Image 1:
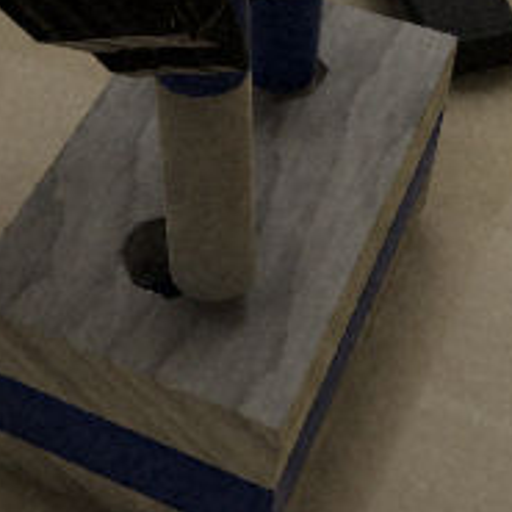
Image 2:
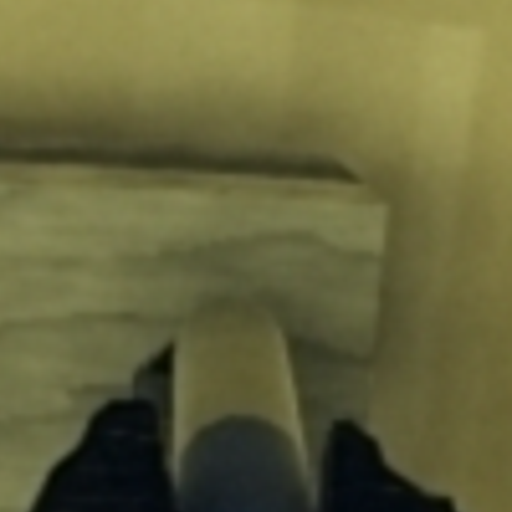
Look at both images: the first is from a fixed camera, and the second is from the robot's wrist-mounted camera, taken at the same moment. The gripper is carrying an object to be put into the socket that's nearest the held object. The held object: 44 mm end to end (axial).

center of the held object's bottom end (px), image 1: [212, 270]
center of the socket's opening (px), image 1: [171, 254]
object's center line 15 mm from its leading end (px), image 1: [206, 163]
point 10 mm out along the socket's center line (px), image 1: [172, 191]
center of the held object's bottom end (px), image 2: [229, 346]
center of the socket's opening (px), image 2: [194, 400]
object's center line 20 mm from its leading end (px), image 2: [237, 437]
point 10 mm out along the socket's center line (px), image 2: [202, 434]
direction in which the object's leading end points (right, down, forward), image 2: [0.03, -0.43, 0.90]
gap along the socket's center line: 2.9 mm
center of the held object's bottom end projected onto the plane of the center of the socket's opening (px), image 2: [226, 338]
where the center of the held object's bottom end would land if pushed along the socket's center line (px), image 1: [211, 288]
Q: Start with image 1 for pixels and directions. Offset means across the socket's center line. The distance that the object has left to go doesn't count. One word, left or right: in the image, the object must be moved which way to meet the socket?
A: left
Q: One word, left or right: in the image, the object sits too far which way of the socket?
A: right
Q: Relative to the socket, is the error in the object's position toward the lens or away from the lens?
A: Toward the lens
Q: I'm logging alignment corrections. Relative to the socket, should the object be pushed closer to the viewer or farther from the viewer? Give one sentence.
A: It should be pushed farther from the viewer.
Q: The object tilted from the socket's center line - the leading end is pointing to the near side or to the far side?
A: near side
